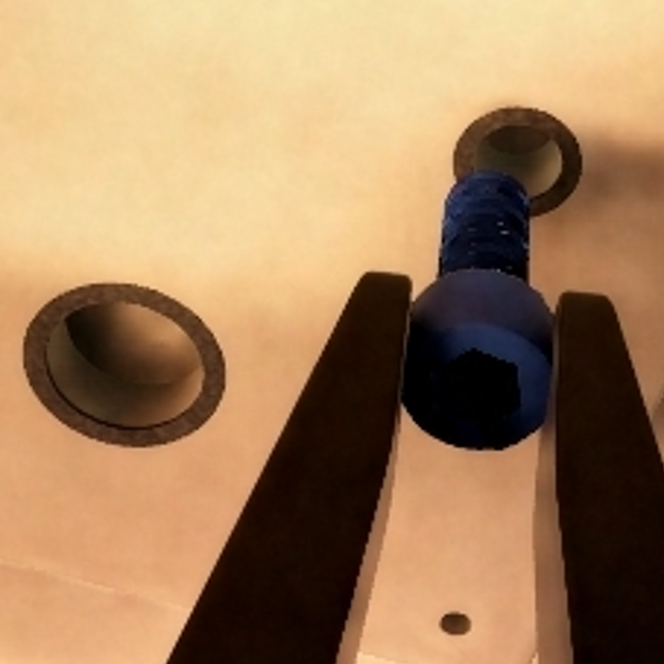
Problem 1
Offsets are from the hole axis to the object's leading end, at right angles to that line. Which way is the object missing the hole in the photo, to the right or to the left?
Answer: It's missing it to the left.
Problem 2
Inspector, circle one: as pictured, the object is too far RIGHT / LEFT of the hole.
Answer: Left
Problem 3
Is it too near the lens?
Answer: No
